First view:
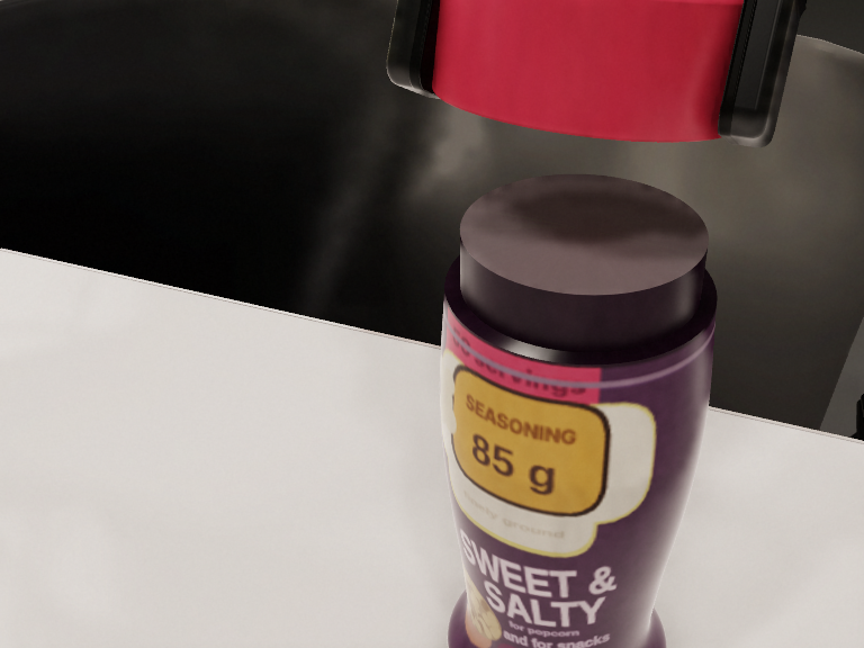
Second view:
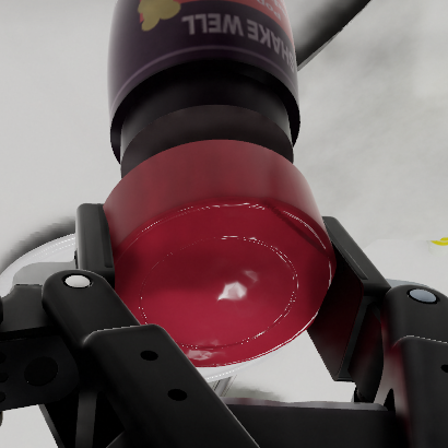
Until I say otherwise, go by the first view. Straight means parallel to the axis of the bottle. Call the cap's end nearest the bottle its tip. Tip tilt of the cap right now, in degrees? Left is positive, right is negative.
+5°
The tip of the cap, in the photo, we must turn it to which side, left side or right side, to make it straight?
right
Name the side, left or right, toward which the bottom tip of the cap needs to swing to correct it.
right
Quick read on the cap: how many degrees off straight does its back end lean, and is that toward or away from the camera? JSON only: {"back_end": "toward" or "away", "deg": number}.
{"back_end": "away", "deg": 12}
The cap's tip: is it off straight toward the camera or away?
Toward, by 12°.
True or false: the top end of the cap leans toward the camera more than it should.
False
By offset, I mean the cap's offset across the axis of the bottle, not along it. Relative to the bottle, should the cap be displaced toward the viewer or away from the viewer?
Toward the viewer
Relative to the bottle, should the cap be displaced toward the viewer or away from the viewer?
Toward the viewer
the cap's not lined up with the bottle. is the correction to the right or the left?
to the right
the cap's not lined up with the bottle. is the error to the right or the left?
to the left
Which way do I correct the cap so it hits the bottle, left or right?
right
